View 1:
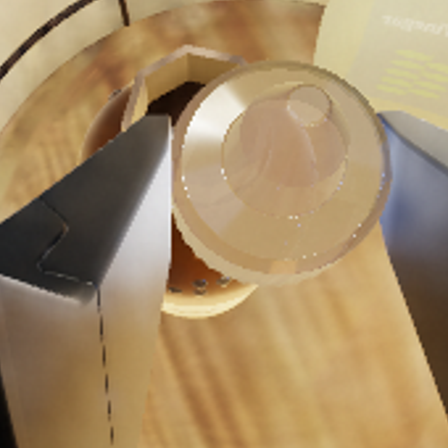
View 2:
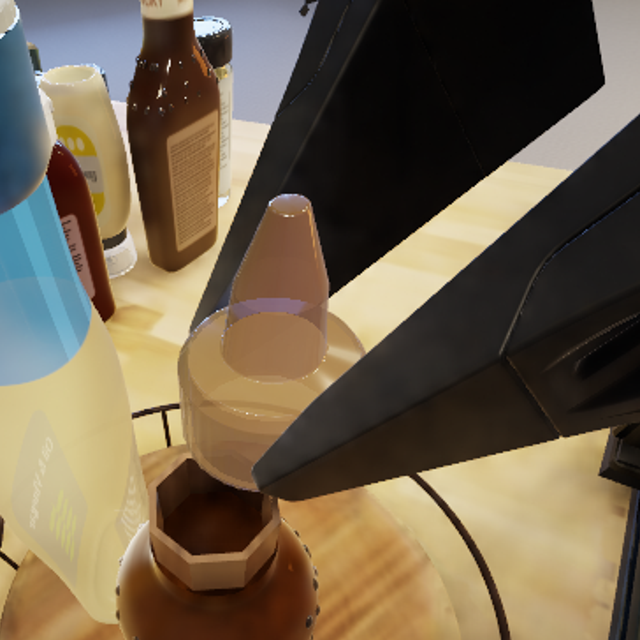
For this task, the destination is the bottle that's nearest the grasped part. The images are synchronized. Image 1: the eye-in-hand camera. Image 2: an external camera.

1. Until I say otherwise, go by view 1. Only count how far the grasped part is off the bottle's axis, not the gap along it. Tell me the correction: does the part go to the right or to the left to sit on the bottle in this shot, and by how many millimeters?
To the left, 13 millimeters
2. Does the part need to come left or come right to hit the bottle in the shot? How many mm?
Left, 13 mm
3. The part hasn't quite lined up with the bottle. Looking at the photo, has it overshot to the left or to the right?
It has overshot to the right.
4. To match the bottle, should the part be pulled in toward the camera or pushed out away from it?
Pushed out
